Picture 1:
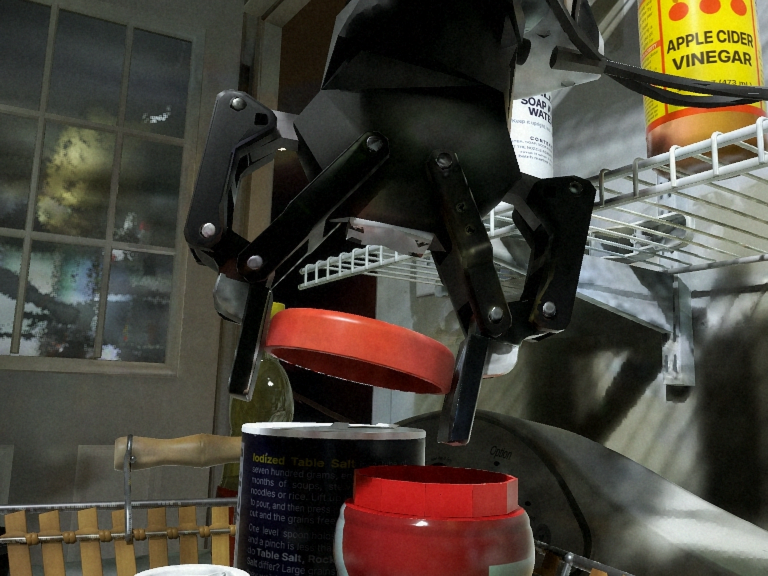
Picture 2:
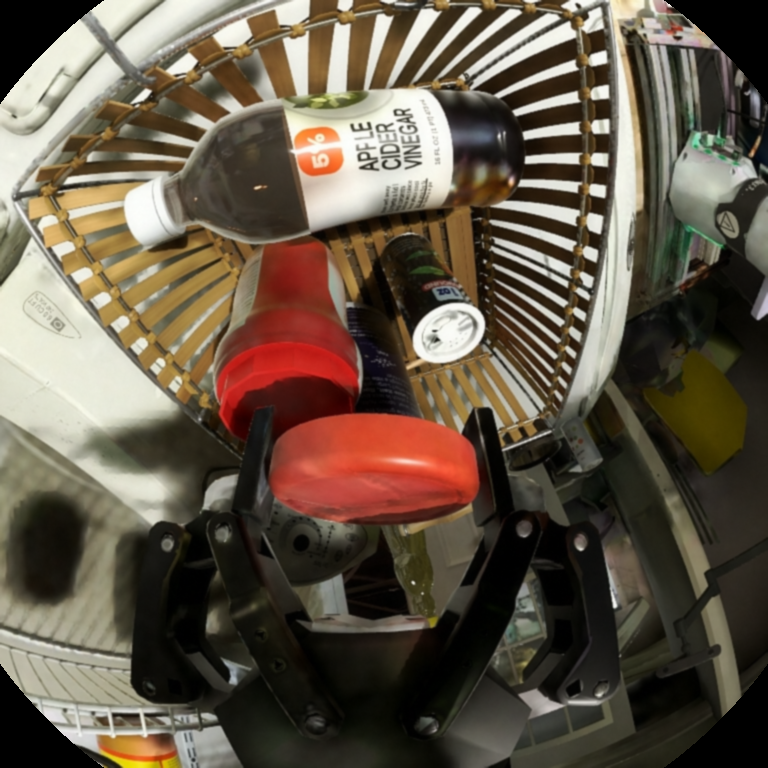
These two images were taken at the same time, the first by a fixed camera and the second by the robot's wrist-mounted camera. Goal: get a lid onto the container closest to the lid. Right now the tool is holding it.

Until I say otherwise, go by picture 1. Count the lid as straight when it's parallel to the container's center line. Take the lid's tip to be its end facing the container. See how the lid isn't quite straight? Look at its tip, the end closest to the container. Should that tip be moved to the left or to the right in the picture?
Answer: Right

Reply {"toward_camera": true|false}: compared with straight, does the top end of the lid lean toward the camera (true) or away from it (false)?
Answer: {"toward_camera": false}

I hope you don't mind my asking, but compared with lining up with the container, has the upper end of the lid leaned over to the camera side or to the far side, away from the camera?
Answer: Far side

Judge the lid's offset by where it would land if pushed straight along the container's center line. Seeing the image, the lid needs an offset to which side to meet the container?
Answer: The right

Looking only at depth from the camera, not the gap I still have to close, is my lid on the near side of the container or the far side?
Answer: It's on the near side.

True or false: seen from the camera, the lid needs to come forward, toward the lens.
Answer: False

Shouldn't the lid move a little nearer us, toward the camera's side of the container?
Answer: No
